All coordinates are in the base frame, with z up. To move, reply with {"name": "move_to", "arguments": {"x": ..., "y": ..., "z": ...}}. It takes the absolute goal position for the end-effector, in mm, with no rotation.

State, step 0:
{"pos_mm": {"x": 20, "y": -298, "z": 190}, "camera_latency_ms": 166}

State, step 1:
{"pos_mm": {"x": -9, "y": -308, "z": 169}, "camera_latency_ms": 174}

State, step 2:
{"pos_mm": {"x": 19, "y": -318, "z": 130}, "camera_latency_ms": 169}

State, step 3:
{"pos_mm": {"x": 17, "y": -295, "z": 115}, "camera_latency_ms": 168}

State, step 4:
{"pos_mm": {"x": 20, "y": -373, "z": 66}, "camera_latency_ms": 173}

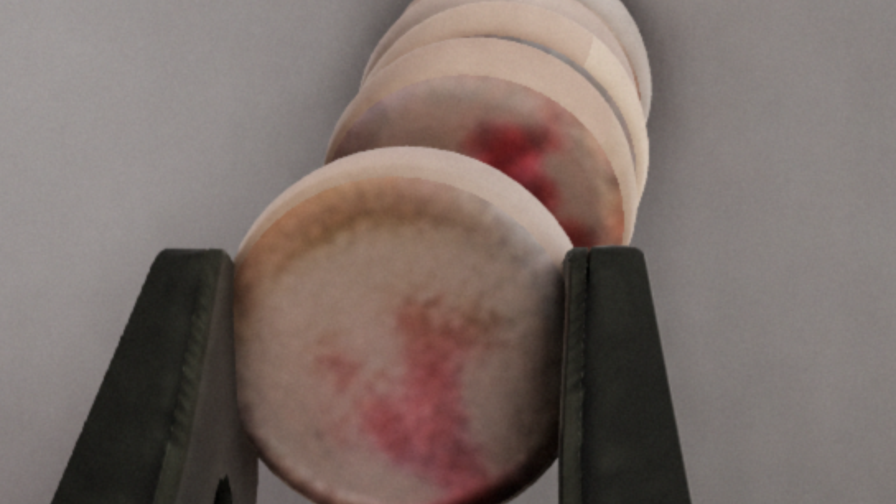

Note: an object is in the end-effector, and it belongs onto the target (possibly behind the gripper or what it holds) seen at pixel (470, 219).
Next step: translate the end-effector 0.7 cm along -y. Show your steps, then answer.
Now at {"x": 20, "y": -373, "z": 66}
Move by {"x": 0, "y": -7, "z": 0}
x: 20 + 0 = 20
y: -373 - 7 = -380
z: 66 + 0 = 66
Answer: {"name": "move_to", "arguments": {"x": 20, "y": -380, "z": 66}}
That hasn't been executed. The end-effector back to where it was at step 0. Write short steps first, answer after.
Now at {"x": 20, "y": -373, "z": 66}
Move by {"x": 0, "y": 75, "z": 124}
x: 20 + 0 = 20
y: -373 + 75 = -298
z: 66 + 124 = 190
Answer: {"name": "move_to", "arguments": {"x": 20, "y": -298, "z": 190}}
